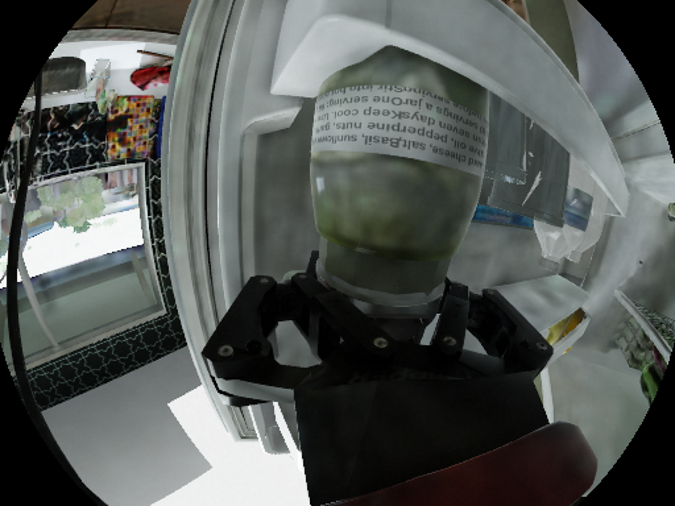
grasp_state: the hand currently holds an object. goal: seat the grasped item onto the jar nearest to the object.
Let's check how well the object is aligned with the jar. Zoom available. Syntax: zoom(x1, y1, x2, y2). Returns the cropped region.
zoom(270, 170, 470, 370)
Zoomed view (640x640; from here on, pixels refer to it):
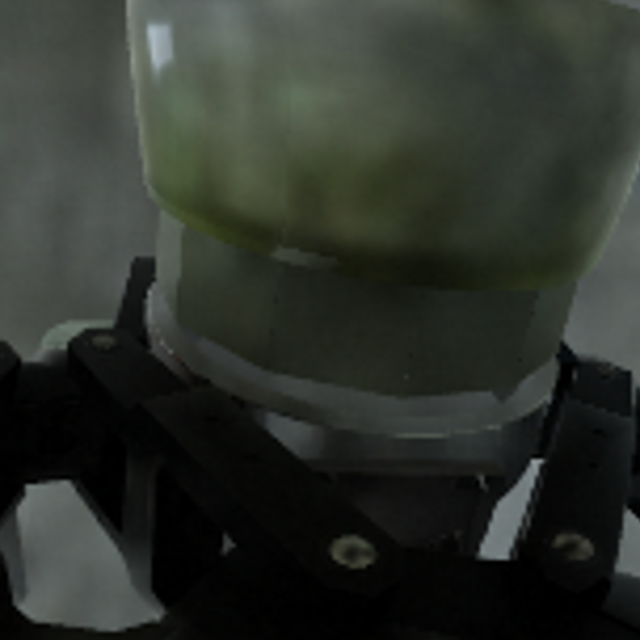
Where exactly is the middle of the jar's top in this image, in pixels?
[359, 296]
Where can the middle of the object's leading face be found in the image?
[357, 315]
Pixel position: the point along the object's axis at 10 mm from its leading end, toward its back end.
[347, 364]
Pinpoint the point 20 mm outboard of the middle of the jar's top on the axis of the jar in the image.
[339, 398]
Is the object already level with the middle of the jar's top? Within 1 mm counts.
no
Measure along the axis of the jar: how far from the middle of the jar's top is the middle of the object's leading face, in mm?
6.2 mm
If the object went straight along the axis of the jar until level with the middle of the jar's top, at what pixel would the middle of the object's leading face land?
[362, 283]
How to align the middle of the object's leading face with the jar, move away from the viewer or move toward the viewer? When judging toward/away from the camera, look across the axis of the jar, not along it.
toward
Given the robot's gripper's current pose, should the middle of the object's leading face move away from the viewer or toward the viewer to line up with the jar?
toward
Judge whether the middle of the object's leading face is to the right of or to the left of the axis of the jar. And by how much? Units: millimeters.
0.2 mm right
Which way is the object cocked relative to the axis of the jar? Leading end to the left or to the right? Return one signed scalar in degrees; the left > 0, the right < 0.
0
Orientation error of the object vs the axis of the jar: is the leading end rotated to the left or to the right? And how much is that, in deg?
0°
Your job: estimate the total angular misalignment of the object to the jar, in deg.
1
